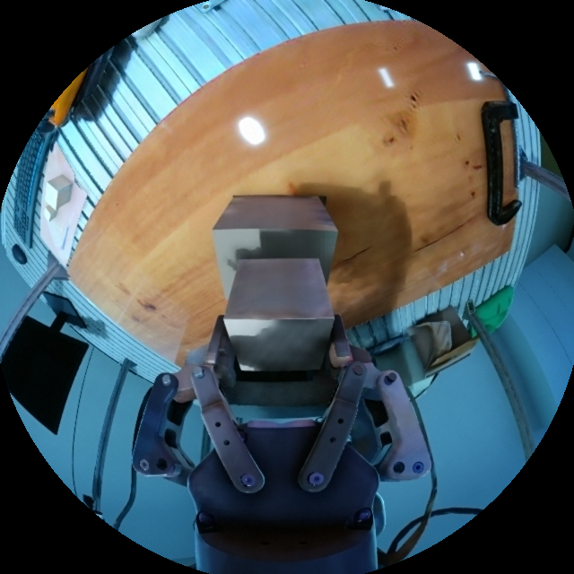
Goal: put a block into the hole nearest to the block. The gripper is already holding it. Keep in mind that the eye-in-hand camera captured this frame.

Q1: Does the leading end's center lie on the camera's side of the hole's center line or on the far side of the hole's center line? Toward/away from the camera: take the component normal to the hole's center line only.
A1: Far side

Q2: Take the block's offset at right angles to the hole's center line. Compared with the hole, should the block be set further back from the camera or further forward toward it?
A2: Further forward

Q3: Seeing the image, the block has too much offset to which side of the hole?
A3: The right

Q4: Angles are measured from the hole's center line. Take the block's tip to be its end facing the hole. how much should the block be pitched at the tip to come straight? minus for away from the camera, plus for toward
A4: -2°

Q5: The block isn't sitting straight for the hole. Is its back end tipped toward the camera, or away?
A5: Away
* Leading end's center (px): x=280, y=339
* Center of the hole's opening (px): x=271, y=347
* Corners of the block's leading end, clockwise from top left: x=248, y=313, x=312, y=312, x=320, y=369, x=241, y=370
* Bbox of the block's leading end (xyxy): [241, 312, 320, 370]
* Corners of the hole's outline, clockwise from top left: x=238, y=318, x=305, y=317, x=312, y=380, x=229, y=380
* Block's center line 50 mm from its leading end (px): x=279, y=293
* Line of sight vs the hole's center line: 32 deg
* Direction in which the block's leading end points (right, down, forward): [-0.01, 0.77, 0.64]
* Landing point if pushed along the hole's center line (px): x=280, y=340
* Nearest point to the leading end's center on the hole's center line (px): x=271, y=346
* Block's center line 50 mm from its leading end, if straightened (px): x=279, y=295
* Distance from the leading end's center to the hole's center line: 9.9 mm
